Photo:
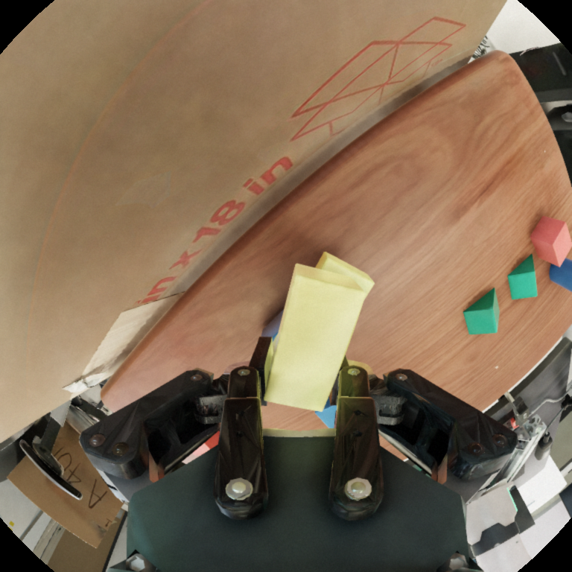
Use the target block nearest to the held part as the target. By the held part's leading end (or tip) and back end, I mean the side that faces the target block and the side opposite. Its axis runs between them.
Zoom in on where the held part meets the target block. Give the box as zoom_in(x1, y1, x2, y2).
zoom_in(180, 140, 500, 460)
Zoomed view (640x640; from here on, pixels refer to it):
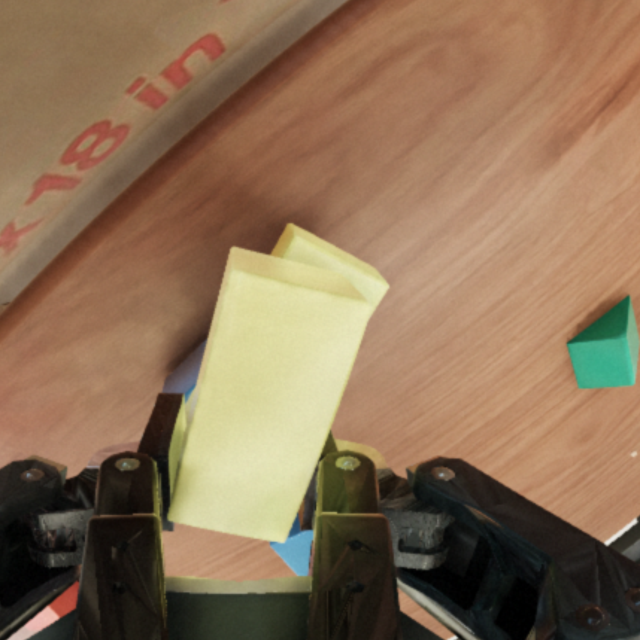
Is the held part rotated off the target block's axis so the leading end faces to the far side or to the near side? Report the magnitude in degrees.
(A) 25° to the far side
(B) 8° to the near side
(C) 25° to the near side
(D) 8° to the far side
D
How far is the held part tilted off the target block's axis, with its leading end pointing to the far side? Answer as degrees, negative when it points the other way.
8
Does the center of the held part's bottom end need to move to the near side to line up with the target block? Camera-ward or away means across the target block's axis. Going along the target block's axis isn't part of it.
no
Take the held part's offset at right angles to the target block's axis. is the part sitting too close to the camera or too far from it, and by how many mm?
too close to the camera, 13 mm
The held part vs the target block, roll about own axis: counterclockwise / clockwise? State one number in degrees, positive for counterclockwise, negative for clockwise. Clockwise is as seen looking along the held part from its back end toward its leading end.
13
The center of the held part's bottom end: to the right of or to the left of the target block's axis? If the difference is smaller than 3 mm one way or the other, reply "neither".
neither
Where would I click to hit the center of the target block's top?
(260, 396)
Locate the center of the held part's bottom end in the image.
(256, 372)
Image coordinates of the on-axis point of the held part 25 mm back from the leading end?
(260, 417)
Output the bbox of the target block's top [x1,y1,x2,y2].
[149, 233, 392, 512]
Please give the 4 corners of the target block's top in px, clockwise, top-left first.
(295, 233), (392, 285), (232, 512), (149, 481)
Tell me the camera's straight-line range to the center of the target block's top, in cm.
14.4 cm
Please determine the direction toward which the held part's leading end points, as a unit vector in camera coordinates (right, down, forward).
[0.04, -0.23, 0.97]
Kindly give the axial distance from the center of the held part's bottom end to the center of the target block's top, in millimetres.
8 mm
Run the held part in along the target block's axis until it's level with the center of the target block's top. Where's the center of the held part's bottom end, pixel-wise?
(255, 356)
